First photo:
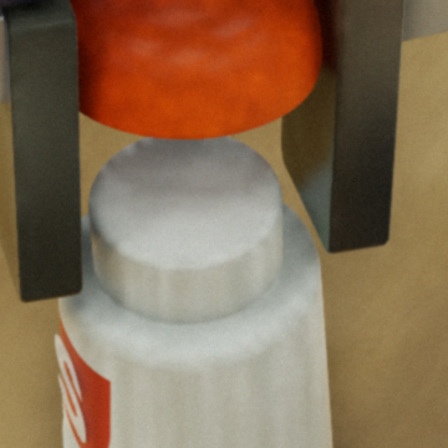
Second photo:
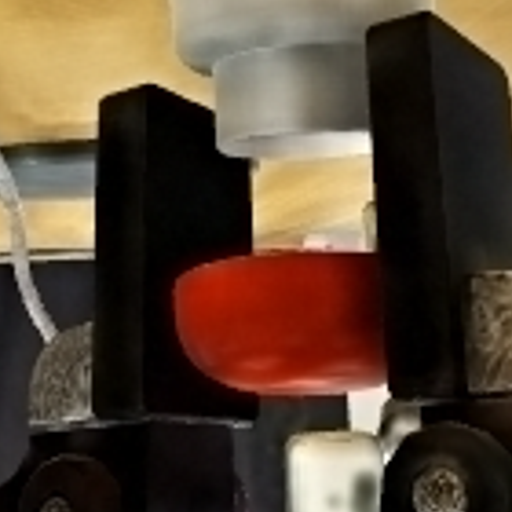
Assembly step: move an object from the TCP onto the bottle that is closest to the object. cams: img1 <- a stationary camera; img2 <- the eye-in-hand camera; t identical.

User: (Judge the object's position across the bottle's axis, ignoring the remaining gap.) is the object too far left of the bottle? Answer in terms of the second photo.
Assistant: yes
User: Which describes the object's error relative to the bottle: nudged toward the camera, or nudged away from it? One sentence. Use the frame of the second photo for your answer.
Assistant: It's nudged toward the camera.
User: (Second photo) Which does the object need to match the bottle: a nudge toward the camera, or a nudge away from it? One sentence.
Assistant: It needs a nudge away from the camera.
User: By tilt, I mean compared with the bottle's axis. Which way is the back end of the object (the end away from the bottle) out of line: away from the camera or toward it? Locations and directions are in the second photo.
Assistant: Toward it
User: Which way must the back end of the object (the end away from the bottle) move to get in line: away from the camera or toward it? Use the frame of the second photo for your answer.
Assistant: Away from the camera
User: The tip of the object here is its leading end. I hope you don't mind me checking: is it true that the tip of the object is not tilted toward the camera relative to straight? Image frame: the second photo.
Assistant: Yes
